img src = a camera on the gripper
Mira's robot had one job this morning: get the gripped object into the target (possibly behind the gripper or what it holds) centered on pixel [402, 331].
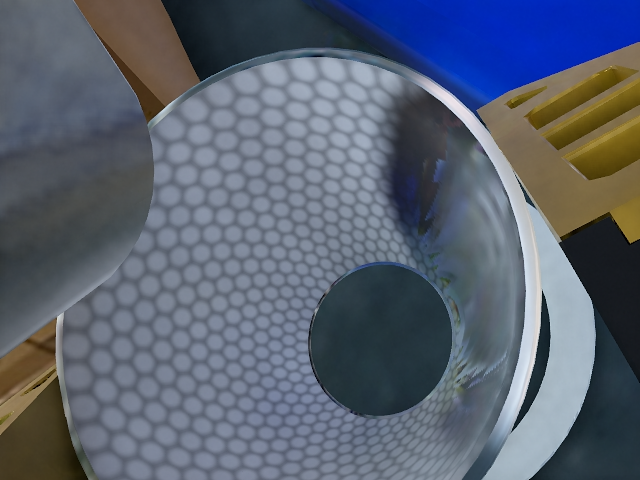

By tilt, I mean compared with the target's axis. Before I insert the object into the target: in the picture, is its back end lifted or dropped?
Dropped

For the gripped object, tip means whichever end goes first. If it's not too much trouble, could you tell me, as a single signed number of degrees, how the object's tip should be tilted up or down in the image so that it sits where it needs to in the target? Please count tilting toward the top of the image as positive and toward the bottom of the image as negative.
-8.5°

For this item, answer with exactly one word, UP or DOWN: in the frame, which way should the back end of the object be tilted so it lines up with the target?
UP

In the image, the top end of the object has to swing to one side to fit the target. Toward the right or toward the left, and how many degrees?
Toward the right, 3.6°

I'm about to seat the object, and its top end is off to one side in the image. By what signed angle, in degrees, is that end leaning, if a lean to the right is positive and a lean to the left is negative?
-3.6°

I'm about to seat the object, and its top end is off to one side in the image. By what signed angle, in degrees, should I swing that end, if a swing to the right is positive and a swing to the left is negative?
3.6°

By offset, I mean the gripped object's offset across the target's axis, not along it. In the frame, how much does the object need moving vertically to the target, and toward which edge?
14 mm, toward the top edge

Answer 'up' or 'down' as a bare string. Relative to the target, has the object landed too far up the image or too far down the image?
down

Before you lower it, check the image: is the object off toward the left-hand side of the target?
No
